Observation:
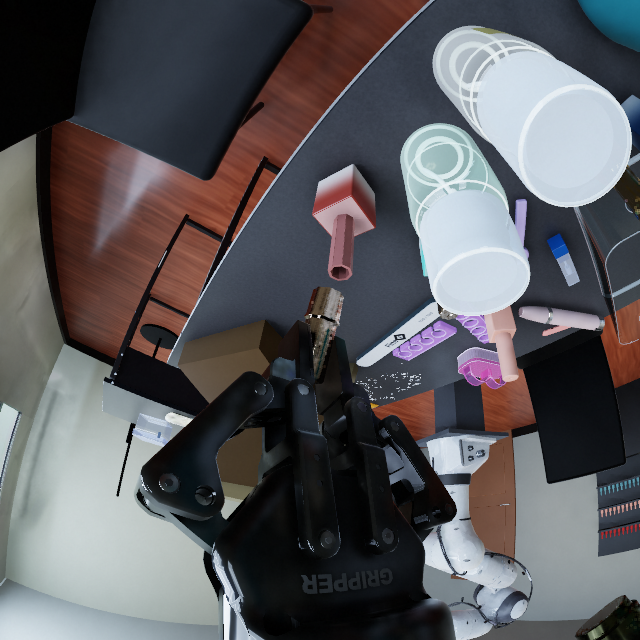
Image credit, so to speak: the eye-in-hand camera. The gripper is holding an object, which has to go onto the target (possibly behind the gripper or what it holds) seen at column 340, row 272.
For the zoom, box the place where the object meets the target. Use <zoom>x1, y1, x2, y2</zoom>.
<zoom>270, 250, 420, 400</zoom>
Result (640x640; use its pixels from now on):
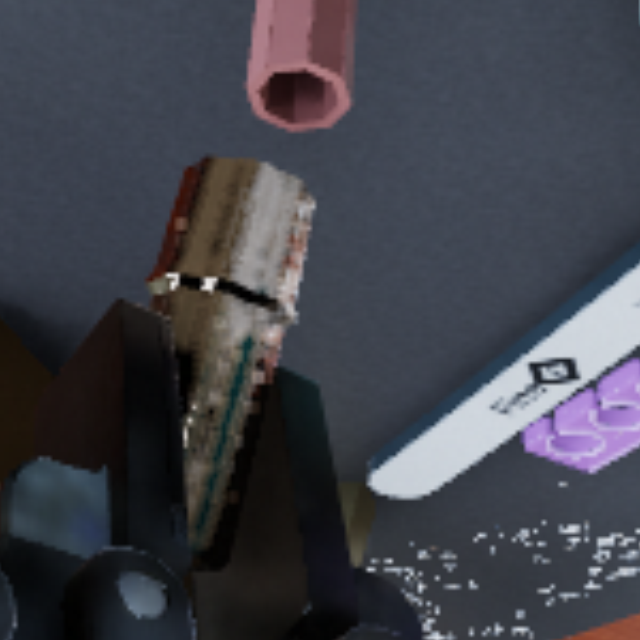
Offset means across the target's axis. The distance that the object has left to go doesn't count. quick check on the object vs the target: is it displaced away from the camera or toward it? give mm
away from the camera, 6.7 mm
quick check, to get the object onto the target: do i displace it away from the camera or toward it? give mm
toward the camera, 6.7 mm
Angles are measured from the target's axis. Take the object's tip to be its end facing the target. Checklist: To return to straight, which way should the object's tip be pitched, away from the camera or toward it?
The tip should be pitched 14° away from the camera.
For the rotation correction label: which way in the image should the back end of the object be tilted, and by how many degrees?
Right, 7°
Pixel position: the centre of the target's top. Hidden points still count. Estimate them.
(298, 97)
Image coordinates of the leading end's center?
(249, 186)
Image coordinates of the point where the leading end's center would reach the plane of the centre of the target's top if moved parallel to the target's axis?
(256, 127)
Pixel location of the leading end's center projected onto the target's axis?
(293, 157)
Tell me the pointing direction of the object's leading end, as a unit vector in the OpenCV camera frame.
[0.23, -0.92, 0.31]
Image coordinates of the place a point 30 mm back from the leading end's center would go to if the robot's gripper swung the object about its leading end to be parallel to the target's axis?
(226, 394)
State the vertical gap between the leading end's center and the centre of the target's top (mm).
9.9 mm
